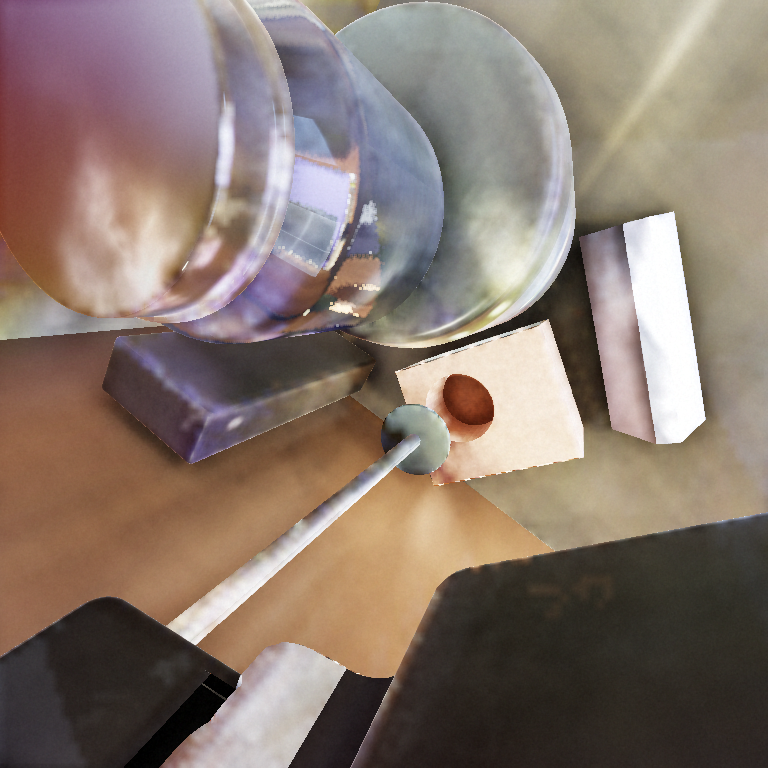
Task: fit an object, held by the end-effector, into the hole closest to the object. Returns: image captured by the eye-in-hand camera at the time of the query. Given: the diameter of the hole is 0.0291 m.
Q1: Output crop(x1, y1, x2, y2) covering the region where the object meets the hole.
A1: crop(290, 320, 590, 620)
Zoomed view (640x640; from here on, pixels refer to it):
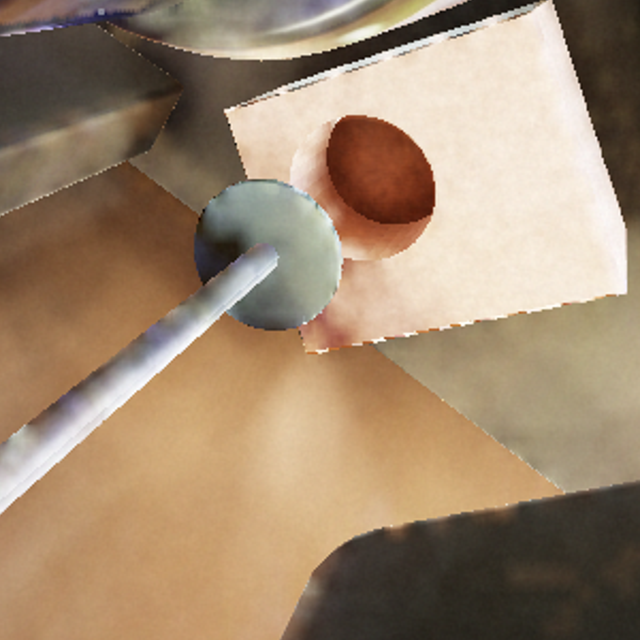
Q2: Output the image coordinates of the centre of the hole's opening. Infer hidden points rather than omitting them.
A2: (360, 188)
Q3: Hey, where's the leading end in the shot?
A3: (267, 253)
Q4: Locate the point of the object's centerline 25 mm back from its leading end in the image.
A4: (210, 301)
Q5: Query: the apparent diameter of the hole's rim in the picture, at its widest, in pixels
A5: 151
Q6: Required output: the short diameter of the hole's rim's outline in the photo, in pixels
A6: 140
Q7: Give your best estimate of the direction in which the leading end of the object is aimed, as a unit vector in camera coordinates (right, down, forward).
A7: [0.40, -0.17, 0.90]
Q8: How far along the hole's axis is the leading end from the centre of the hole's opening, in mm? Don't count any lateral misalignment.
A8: 33.7 mm
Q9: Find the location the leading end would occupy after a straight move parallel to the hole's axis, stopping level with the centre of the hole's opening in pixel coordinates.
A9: (323, 204)
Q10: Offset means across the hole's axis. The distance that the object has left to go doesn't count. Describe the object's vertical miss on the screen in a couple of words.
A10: Too far down
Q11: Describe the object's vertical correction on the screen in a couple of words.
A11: Move it up
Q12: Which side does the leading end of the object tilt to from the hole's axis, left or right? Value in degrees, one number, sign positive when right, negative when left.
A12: 0
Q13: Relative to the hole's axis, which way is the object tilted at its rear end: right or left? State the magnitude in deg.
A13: 0°
